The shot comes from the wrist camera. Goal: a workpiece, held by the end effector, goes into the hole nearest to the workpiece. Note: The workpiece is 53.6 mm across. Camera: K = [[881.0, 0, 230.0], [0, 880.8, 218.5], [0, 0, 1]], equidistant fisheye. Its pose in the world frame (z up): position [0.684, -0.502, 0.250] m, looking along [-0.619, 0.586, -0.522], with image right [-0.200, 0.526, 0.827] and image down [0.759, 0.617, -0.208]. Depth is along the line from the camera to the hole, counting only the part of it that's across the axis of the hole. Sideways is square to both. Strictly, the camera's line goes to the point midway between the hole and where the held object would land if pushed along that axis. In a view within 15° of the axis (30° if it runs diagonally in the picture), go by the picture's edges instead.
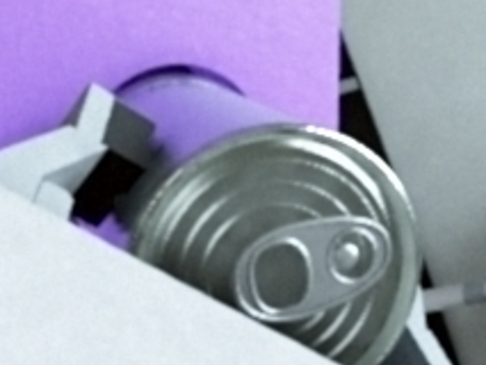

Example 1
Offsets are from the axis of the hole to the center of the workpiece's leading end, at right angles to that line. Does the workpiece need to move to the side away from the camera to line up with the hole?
Yes
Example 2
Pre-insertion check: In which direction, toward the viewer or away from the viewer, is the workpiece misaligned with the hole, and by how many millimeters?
Toward the viewer, 2.6 mm
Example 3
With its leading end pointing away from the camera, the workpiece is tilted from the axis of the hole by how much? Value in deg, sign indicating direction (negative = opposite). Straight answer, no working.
+16
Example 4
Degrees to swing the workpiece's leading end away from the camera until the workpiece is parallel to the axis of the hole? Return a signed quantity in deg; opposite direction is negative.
-16
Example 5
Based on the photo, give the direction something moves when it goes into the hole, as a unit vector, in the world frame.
[-0.65, 0.00, -0.76]
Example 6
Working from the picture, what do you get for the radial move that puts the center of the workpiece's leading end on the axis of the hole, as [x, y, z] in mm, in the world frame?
[-0.8, 2.4, 0.7]
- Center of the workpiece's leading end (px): [176, 175]
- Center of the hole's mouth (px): [170, 170]
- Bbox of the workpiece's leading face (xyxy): [74, 73, 273, 273]
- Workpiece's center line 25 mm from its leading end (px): [197, 197]
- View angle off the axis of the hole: 32°
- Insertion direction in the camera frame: [-0.50, -0.34, 0.80]
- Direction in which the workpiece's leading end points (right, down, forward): [-0.26, -0.25, 0.93]
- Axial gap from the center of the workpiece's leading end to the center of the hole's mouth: 7.9 mm
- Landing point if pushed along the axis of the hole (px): [163, 167]
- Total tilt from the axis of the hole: 17°
